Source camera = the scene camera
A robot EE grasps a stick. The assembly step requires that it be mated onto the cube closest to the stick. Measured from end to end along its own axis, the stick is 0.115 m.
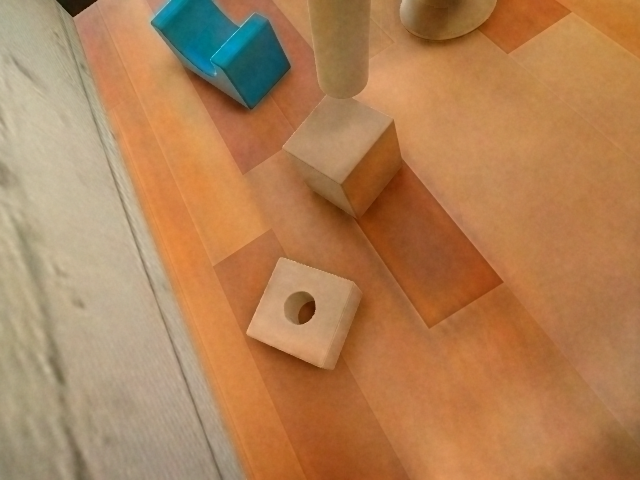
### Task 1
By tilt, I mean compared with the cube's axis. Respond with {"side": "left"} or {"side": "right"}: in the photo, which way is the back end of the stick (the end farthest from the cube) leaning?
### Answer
{"side": "right"}
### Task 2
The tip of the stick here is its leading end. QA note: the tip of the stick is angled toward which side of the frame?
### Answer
Left
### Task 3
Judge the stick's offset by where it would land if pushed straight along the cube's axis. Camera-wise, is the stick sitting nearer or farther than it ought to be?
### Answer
farther
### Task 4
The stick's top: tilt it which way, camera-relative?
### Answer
Away from the camera.
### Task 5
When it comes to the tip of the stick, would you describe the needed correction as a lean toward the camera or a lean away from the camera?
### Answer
Toward
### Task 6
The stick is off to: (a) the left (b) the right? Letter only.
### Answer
b
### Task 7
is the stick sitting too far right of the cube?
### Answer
yes
